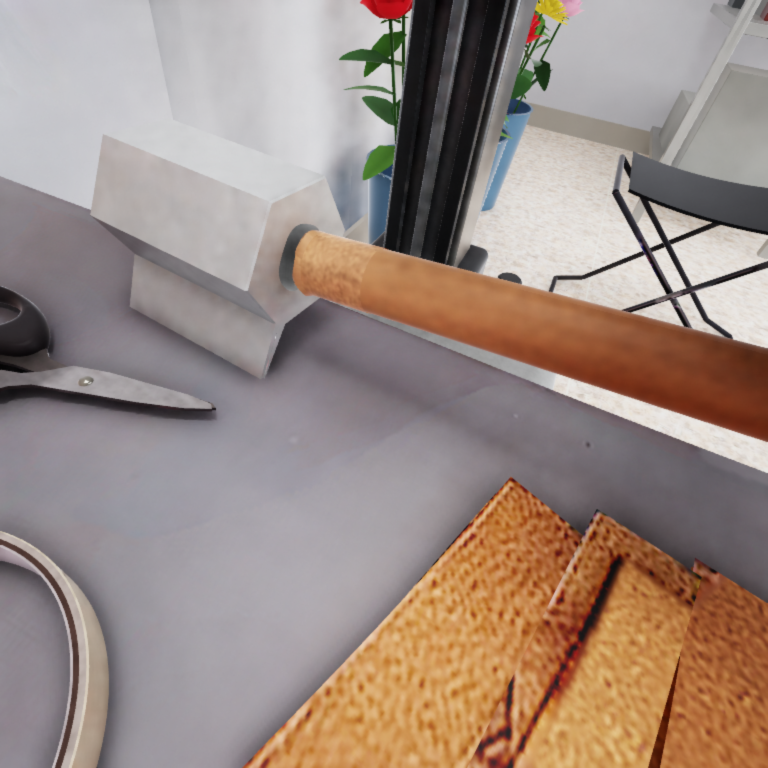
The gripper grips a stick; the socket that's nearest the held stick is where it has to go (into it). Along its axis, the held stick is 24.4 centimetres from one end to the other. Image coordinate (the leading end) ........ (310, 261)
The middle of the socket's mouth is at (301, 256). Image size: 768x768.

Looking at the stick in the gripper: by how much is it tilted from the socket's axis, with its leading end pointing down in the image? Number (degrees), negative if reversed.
6
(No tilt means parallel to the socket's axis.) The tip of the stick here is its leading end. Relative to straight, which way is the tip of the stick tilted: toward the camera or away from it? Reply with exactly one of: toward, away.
away
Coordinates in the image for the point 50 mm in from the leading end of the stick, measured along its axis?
(470, 308)
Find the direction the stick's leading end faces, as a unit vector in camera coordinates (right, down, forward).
[-0.87, -0.34, 0.37]
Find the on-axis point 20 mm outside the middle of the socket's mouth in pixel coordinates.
(358, 281)
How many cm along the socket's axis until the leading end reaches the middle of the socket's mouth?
0.3 cm
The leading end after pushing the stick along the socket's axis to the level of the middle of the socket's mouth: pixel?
(300, 257)
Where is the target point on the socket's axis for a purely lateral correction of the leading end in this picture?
(311, 261)
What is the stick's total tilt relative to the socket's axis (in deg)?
7°
